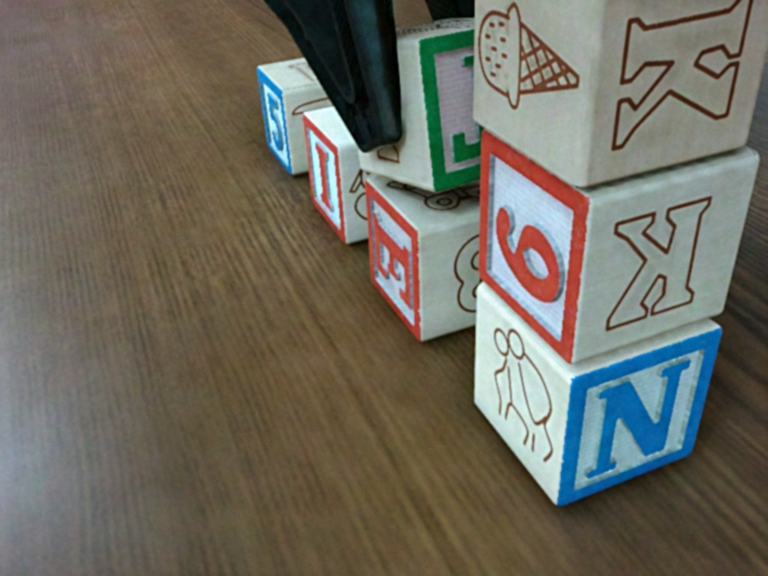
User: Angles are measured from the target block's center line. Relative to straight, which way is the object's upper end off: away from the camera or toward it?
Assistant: Its upper end is off away from the camera.

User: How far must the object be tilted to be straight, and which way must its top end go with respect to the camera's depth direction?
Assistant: 10 degrees, top end toward the camera

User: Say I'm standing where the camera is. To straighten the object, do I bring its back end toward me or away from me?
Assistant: Toward

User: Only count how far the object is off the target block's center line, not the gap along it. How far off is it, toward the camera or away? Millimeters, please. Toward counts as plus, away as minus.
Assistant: +0.8 mm

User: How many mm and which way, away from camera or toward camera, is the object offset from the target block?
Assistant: 0.8 mm toward the camera.

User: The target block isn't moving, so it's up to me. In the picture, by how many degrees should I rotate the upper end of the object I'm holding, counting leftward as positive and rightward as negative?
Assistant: -5°

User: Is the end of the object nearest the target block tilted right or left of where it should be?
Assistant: right
